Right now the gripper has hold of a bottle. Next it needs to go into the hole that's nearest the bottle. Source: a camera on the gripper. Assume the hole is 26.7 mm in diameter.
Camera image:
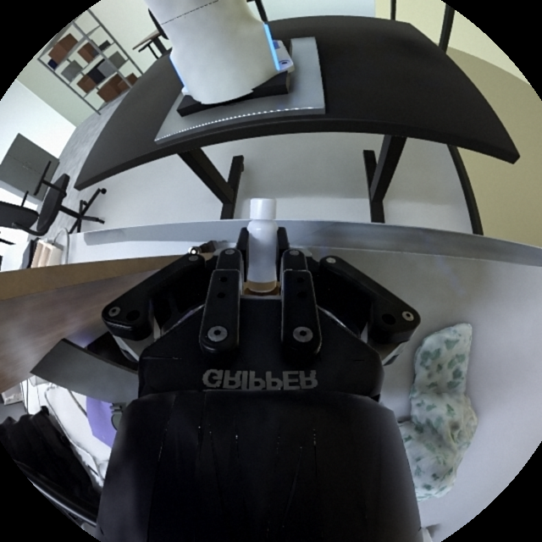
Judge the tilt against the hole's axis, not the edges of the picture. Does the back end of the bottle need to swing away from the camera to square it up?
No
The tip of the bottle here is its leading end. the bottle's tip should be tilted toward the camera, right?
no
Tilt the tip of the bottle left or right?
Right
